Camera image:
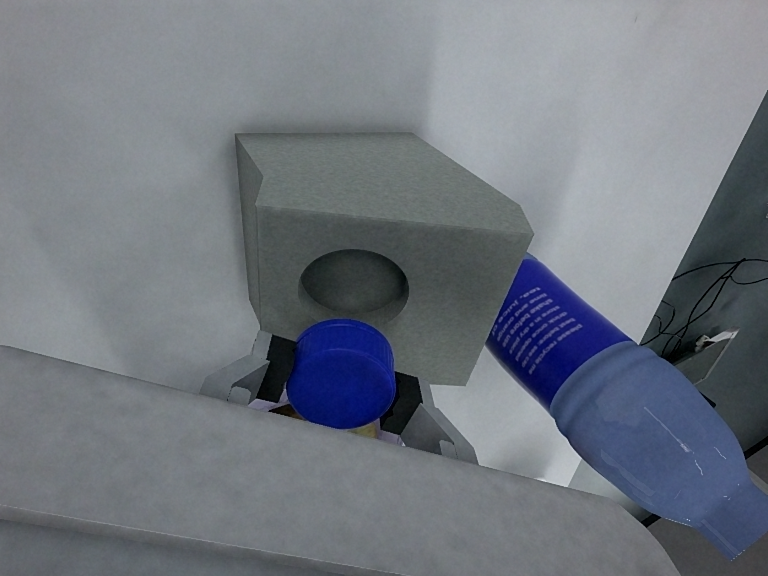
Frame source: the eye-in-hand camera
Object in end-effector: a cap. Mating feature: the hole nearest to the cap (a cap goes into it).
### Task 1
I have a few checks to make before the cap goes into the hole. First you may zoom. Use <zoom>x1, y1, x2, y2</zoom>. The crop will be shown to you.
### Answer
<zoom>210, 230, 480, 500</zoom>
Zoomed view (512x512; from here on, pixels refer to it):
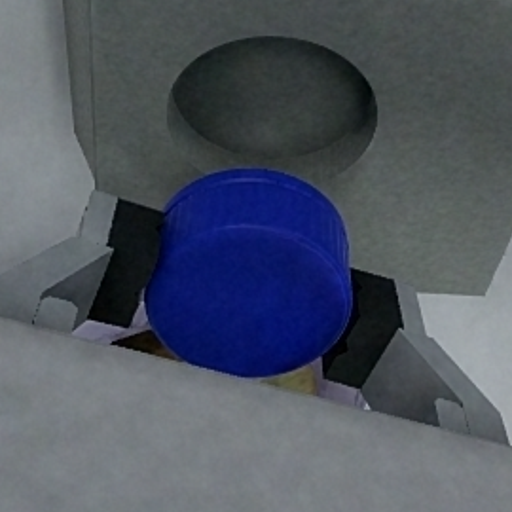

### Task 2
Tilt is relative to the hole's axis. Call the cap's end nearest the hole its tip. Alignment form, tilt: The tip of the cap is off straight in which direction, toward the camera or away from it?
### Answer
The tip is off straight by 12° away from the camera.
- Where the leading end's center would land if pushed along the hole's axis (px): (252, 175)
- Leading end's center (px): (250, 247)
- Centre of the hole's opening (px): (272, 120)

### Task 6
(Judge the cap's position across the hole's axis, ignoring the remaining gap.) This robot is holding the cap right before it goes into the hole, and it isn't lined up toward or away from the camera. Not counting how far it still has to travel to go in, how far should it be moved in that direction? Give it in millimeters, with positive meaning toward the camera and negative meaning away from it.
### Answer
+16.9 mm

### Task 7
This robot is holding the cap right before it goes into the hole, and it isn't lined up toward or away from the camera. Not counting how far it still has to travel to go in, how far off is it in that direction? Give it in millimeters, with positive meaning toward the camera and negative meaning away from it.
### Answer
-16.9 mm
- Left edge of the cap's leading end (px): (151, 247)
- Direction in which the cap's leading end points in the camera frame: [-0.06, -0.50, 0.86]
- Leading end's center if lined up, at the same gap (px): (271, 192)
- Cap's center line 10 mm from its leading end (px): (249, 280)
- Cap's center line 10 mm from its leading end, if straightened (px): (249, 287)

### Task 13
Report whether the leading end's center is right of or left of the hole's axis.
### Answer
Left

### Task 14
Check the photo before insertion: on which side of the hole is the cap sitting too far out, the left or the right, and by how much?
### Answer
The left, 4.1 mm
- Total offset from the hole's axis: 17.4 mm
